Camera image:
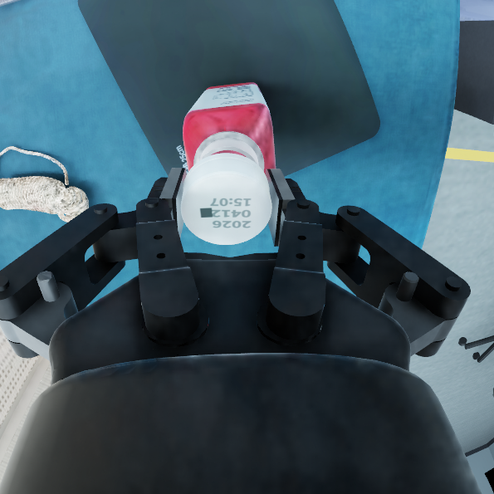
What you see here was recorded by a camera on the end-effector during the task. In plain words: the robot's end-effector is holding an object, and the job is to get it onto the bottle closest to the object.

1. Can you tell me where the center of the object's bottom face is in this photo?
(225, 190)
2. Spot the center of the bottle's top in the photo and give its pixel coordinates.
(227, 177)
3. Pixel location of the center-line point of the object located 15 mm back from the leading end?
(226, 210)
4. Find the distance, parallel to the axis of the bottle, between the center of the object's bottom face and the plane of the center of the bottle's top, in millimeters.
17 mm
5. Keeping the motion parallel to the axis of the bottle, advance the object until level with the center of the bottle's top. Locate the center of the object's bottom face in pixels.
(227, 176)
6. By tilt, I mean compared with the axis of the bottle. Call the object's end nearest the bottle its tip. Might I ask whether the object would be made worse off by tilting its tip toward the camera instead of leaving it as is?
Yes
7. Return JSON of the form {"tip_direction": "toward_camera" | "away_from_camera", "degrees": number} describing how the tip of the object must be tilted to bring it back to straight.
{"tip_direction": "away_from_camera", "degrees": 8}
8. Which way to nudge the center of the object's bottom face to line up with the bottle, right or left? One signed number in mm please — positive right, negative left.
0
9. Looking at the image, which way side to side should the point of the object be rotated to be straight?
Right
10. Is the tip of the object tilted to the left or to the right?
The tip is tilted to the left.
